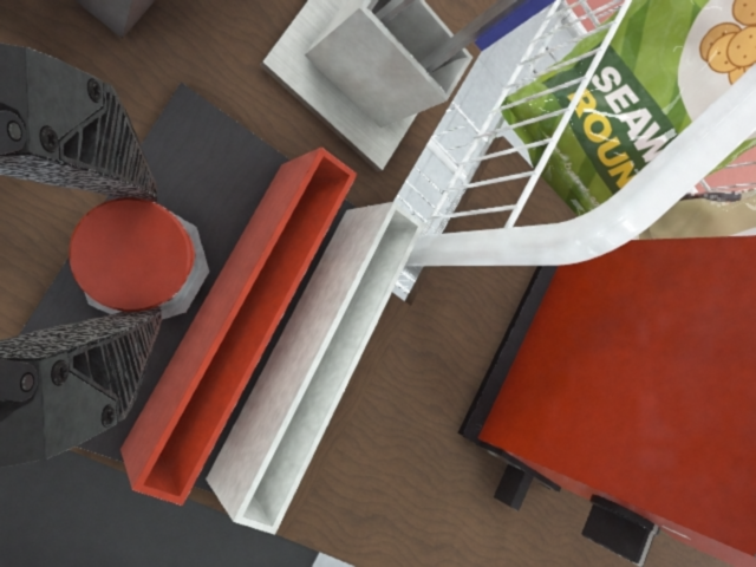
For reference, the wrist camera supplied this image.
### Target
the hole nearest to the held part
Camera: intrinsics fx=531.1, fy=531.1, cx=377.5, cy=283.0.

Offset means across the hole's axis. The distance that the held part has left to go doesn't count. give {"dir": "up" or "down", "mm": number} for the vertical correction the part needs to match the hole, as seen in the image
{"dir": "down", "mm": 4}
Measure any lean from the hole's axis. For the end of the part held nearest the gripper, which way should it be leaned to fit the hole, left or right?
right
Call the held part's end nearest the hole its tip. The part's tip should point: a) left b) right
a
